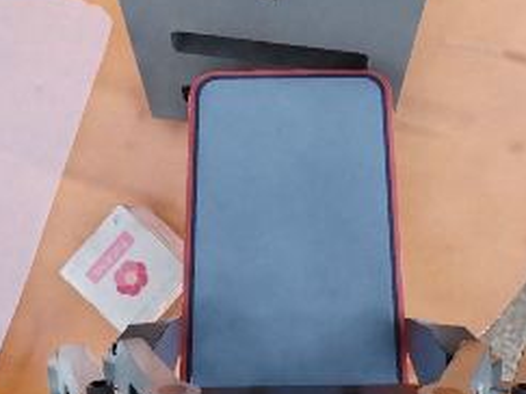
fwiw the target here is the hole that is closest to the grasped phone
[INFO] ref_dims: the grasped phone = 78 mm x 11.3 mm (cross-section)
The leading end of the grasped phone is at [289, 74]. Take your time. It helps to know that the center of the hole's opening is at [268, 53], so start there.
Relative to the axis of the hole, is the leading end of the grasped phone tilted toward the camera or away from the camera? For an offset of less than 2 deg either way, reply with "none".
toward
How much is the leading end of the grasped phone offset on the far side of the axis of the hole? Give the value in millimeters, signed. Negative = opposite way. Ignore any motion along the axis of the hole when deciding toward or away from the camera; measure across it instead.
1.2
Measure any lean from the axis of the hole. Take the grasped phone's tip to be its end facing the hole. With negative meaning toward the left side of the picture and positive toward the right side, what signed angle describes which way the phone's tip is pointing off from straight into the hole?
-11°
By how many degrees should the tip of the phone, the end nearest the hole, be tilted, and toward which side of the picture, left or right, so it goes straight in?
11° to the right
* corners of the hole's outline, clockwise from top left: [169, 29], [371, 54], [366, 75], [173, 51]
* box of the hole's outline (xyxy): [169, 29, 371, 75]
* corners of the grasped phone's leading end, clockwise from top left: [203, 69], [376, 67], [372, 80], [206, 82]
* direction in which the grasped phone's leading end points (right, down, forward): [0.00, -0.96, 0.27]
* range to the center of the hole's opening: 26.3 cm
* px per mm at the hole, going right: 2.5
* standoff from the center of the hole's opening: 7.5 mm
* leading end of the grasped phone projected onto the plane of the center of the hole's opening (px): [292, 60]
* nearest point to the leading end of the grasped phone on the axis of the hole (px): [265, 67]
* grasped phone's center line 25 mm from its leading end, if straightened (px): [279, 126]
